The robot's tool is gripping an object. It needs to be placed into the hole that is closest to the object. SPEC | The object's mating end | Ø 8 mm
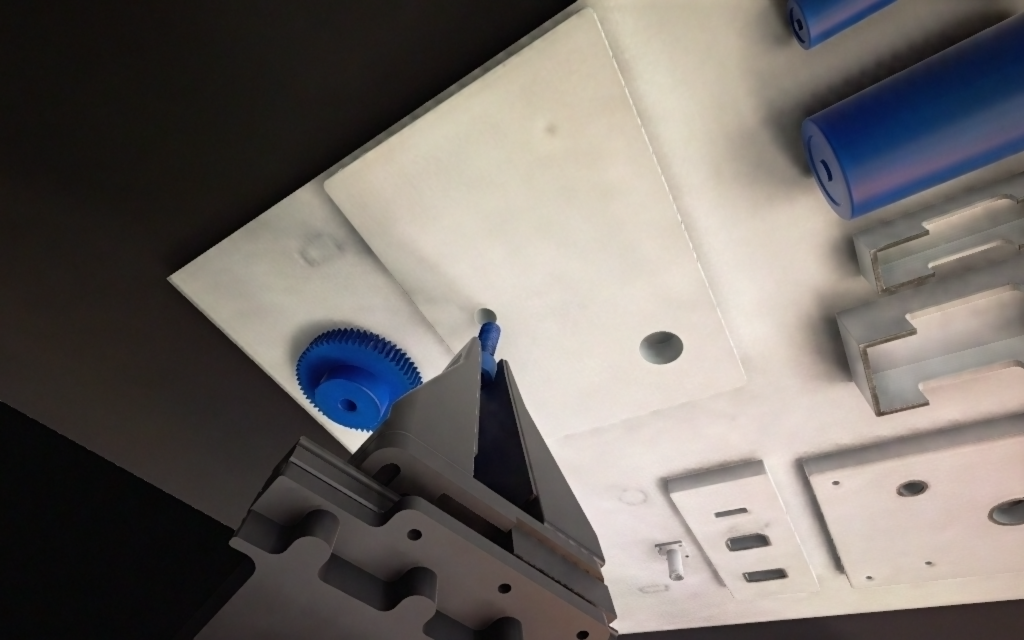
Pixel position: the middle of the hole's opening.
(485, 317)

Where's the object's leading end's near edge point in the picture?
(493, 322)

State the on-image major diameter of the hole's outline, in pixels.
22 px

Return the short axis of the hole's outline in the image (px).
18 px

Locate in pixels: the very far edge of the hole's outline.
(482, 326)

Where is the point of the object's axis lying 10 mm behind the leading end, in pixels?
(485, 345)

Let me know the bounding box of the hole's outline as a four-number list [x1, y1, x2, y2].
[474, 308, 496, 326]

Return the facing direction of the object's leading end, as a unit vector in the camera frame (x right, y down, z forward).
[0.16, -0.59, 0.79]

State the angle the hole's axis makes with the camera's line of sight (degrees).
37 degrees

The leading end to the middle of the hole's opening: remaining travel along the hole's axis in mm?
7.4 mm

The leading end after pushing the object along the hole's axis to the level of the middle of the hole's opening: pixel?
(494, 319)

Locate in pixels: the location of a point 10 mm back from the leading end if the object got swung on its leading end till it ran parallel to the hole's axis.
(486, 345)

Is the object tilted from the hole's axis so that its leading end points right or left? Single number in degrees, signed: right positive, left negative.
0

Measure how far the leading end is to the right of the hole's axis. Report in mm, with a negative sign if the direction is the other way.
3.6

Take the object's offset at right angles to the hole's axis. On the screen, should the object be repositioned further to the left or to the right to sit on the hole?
It should be repositioned further to the left.

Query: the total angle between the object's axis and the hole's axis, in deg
1 degree
